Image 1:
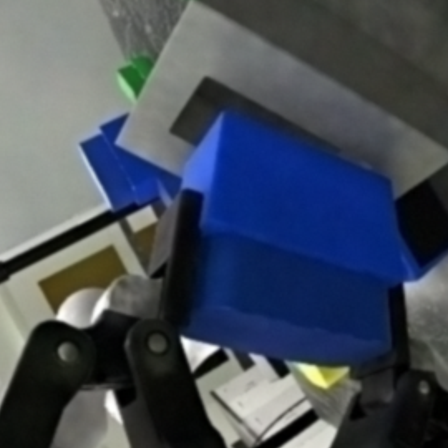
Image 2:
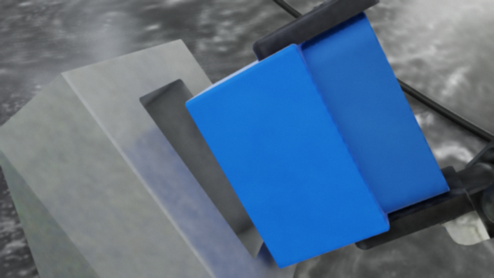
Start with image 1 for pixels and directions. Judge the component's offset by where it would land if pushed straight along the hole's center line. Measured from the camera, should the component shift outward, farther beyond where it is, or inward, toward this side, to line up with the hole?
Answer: Inward
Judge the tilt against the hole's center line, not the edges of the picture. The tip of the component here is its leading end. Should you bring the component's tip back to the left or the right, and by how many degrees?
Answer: The right, 7°
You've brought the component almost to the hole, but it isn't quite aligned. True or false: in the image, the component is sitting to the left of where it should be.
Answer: False
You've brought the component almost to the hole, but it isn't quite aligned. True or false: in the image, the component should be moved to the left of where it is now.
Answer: True
